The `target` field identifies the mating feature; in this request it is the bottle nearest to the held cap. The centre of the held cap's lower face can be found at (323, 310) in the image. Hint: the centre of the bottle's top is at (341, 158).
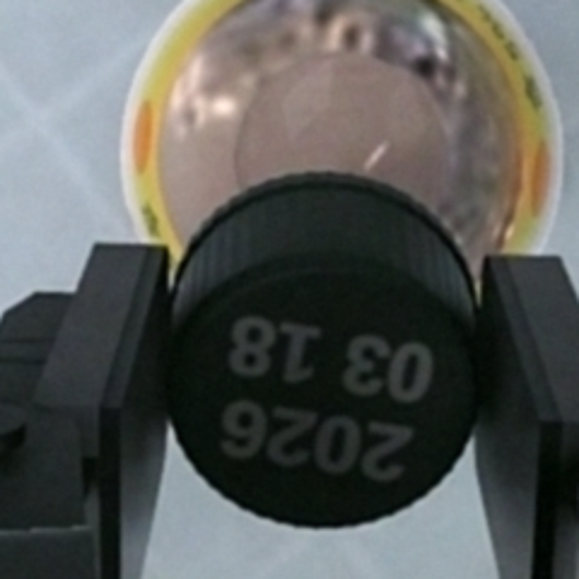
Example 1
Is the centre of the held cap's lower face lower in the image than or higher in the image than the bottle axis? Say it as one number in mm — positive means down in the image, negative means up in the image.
+14.9

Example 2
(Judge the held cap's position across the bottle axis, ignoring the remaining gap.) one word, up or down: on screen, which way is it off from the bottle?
down

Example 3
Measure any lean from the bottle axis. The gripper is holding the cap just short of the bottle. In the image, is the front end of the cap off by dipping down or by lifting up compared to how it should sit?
up

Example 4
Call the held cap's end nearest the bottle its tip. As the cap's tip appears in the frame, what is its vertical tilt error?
Tip tilted up
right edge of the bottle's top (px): (449, 158)
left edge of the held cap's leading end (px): (169, 310)
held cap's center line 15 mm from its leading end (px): (322, 391)
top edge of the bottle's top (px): (340, 50)
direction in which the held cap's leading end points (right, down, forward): [0.04, -0.32, 0.95]
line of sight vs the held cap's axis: 29°

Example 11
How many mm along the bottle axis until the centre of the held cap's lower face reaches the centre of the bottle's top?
Unclear when looking along the axis: about 24 to 45 mm. A side view would help.
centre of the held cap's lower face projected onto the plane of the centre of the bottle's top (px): (323, 288)
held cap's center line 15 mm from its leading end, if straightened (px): (322, 326)
